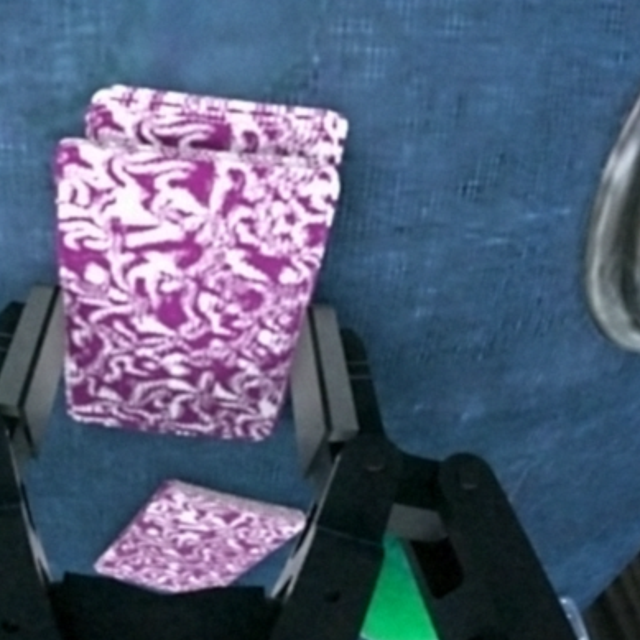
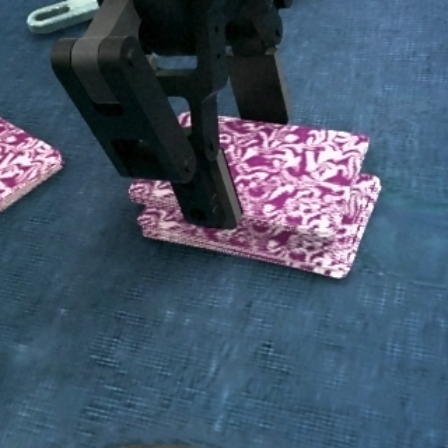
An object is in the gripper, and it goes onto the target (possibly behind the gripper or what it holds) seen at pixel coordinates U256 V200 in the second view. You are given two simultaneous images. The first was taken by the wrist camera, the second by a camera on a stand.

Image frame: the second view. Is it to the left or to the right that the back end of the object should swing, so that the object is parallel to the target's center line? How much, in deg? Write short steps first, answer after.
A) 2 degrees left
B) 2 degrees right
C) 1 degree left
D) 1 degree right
Leading end at [249, 172]
10 mm back along its center line: [246, 154]
If it were straight, that would be at [247, 154]
The difference has a component of 0.8 px to the left
At about 2.43 px/mm, that's 0.8 / 2.43 = 0.3 mm
Its back end leans asin(0.3 / 10) = 2° that way, so its leading end points to the right
Final answer: B
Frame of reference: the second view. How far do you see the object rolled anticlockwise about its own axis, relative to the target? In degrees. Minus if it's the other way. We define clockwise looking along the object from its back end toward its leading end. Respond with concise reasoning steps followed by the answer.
Across its leading end, its midline runs from [156, 159] to [353, 188]
Matched to the target, that would run from [156, 158] to [353, 188]
So it's rolled about 1° anticlockwise
Final answer: +1
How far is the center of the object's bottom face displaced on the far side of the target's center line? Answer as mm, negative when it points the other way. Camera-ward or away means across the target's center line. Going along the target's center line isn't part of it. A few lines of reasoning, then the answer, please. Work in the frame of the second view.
The second view: leading end at [249, 172], target at [256, 200]
The first view: leading end at [181, 311], target at [201, 274]
Let g be the gap along the axis, d the offset away from the second view's camera, and s the offset to the right in the second view
s ≈ -2.1 mm
In the second view it looks 11.8 mm out along the axis: 0.73 g + 0.69 d = 11.8
In the first view it looks -4.3 mm across the axis (right is positive): -0.93 d - 0.36 s = -4.3
Solving: g = 11.0 mm, d = 5.4 mm
Final answer: +5.4
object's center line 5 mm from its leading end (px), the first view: [179, 324]
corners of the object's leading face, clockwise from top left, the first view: [56, 135], [331, 158], [273, 427], [74, 409]
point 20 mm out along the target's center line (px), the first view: [198, 323]
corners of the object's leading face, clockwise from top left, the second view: [181, 119], [370, 142], [335, 239], [128, 202]
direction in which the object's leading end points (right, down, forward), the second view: [0.19, 0.71, 0.68]
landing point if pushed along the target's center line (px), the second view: [250, 191]
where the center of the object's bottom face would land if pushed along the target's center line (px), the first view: [184, 285]
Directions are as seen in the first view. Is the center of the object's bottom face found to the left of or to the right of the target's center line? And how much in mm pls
left, 4.2 mm
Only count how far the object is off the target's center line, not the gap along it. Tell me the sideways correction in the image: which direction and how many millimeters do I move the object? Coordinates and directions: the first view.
Right, 4.2 mm
